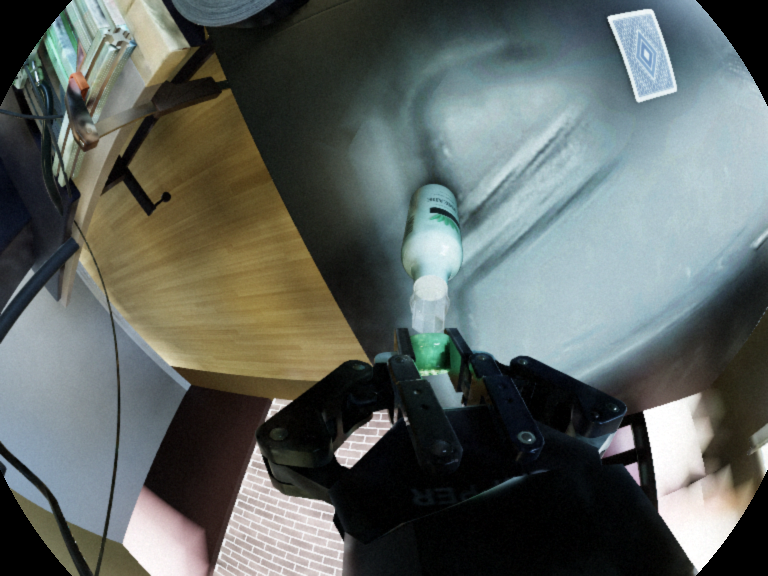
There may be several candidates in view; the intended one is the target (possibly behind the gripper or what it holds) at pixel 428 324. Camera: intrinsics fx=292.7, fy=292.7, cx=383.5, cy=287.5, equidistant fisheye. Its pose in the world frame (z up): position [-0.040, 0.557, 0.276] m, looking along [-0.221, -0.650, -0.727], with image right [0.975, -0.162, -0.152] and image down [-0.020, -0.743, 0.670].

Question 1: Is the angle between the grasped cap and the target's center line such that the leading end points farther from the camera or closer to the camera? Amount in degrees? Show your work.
If it were straight, the grasped cap would be seen about 52° from end-on
It's seen about 76° from end-on
Its tail end leans 76 - 52 = 24° farther from the camera, so its leading end points closer to the camera
Answer: 24 degrees closer
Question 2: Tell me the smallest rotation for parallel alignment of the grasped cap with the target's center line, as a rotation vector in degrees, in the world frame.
[-24, -6, 0]
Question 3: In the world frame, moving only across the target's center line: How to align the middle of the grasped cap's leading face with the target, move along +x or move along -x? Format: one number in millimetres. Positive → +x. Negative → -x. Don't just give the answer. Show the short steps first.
Move right ≈ 0.2 mm, along [1.00, -0.10, 0.00]
Move farther from the camera ≈ 0.3 mm, along [-0.10, -1.00, 0.00]
x: 0.2 × 1.0 + 0.3 × -0.1 = 0.2 mm
Answer: 0.2
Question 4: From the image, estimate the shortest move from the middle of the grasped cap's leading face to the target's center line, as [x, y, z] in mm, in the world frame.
[0.2, -0.3, 0.0]
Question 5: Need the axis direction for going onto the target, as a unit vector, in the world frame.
[0.00, 0.00, -1.00]
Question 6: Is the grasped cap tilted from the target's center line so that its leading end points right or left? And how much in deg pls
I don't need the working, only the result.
8 degrees left
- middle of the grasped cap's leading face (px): (426, 338)
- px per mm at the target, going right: 1.7
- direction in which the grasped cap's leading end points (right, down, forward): [-0.02, -0.91, 0.41]
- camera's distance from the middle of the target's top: 17.4 cm
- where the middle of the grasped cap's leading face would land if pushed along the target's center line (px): (427, 323)
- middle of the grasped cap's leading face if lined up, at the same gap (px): (427, 338)
